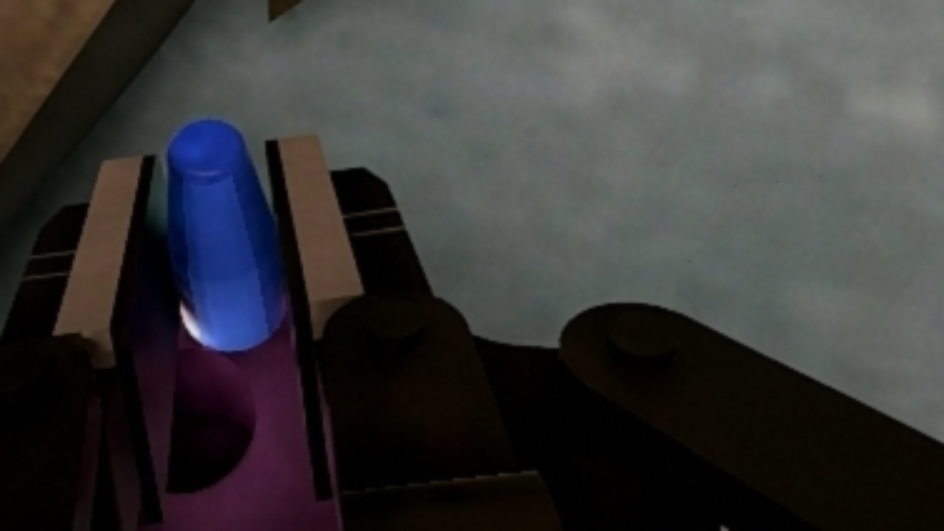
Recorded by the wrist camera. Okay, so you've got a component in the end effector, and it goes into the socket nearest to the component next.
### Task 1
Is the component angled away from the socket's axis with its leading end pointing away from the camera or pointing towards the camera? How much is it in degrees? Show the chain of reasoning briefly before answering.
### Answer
Leading end at (234, 302)
30 mm back along its center line: (208, 164)
If it were straight, that would be at (208, 166)
The difference has a component of 1.6 px away from the camera
At about 6.98 px/mm, that's 1.6 / 6.98 = 0.2 mm
Its rear end leans asin(0.2 / 30) = 0° that way
=> 0°

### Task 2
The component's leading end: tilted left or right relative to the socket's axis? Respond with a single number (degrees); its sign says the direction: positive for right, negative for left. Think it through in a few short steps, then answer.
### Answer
Leading end at (234, 302)
30 mm back along its center line: (208, 164)
If it were straight, that would be at (208, 166)
The difference has a component of 0.9 px right
At about 8.79 px/mm, that's 0.9 / 8.79 = 0.1 mm
Its rear end leans asin(0.1 / 30) = 0° that way
=> 0

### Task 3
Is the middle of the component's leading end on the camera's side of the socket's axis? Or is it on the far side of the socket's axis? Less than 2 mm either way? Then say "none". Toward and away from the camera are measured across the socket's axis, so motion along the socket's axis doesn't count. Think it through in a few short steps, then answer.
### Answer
Leading end at (234, 302), socket at (185, 417)
Gap along the axis ≈ 6.2 mm
Pushed straight in, it lands at (238, 325)
Its miss has a component of 72.1 px away from the camera
Scale that way ≈ 7.03 px/mm
Offset = 72.1 / 7.03 = 10.3 mm
=> Far side

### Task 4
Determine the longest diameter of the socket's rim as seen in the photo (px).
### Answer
152 px

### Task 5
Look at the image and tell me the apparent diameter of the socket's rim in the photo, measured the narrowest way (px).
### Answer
137 px

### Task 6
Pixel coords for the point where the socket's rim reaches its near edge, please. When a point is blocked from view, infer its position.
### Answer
(200, 490)

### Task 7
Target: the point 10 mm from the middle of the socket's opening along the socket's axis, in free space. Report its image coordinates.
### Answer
(174, 381)
